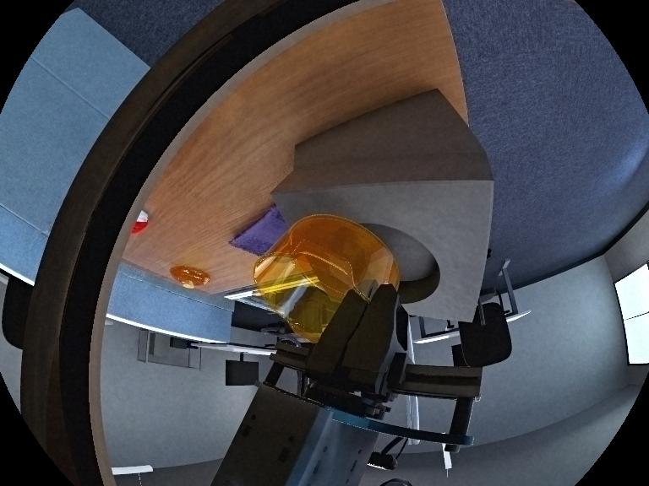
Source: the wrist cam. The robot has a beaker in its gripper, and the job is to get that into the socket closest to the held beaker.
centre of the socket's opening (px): (380, 270)
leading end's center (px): (340, 264)
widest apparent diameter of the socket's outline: 119 px
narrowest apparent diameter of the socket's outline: 73 px
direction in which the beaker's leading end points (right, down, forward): [0.45, -0.62, 0.64]
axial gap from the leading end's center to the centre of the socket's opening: 10.7 mm
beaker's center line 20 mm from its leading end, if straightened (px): (328, 288)
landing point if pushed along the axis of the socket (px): (346, 252)
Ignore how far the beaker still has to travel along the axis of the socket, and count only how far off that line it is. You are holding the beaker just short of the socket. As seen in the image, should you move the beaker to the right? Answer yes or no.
Yes
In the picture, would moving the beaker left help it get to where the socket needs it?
No
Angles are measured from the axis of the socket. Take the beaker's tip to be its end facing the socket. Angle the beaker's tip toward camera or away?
toward
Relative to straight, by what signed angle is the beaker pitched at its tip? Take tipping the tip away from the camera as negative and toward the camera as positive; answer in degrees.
-4°
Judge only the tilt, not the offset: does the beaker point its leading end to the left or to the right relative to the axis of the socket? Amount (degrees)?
2° right
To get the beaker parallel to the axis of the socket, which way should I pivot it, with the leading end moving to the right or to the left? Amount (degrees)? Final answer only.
2° left
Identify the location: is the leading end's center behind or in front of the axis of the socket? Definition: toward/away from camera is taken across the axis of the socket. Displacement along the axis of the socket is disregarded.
in front
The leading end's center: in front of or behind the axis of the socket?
in front
